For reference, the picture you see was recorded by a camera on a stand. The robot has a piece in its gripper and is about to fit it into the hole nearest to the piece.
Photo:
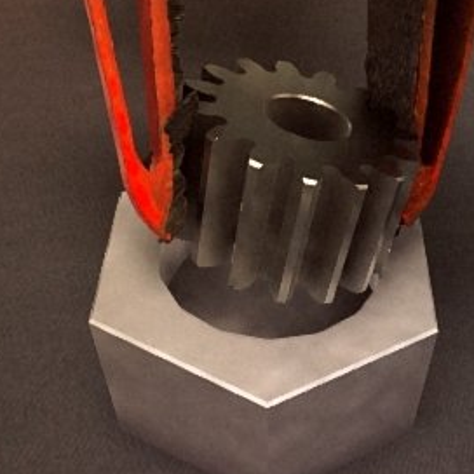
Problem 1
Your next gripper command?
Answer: Swing the piece's tail end 10 degrees to the left and 5 degrees nearer to the camera, pivoting on its bottom. Shift the piece 1.9 mm to the left and 1.8 mm nearer to the camera. Then push it straight in.
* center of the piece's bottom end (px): (281, 234)
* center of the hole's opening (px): (272, 256)
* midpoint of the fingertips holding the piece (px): (291, 196)
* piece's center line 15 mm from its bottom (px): (296, 168)
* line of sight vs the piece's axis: 55 degrees
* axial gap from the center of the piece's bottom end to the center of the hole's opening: 4.5 mm
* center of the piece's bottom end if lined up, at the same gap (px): (272, 239)
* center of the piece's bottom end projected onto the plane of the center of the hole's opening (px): (281, 251)
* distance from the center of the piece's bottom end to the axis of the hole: 2.6 mm
